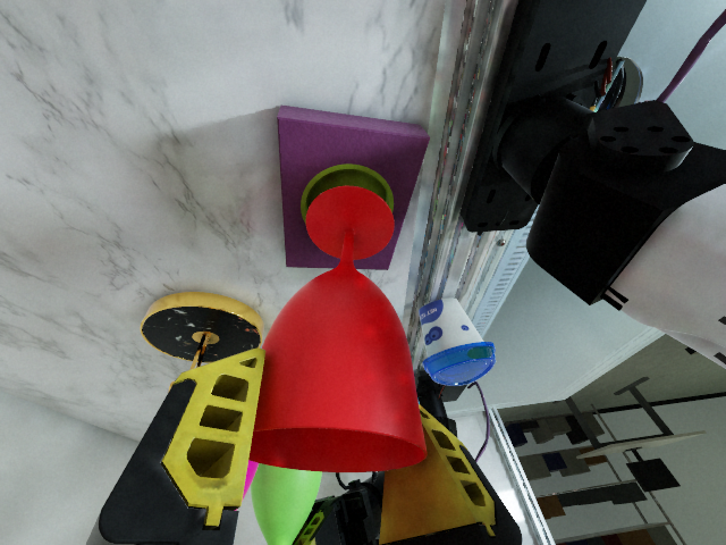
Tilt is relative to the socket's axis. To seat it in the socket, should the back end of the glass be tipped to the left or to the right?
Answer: right
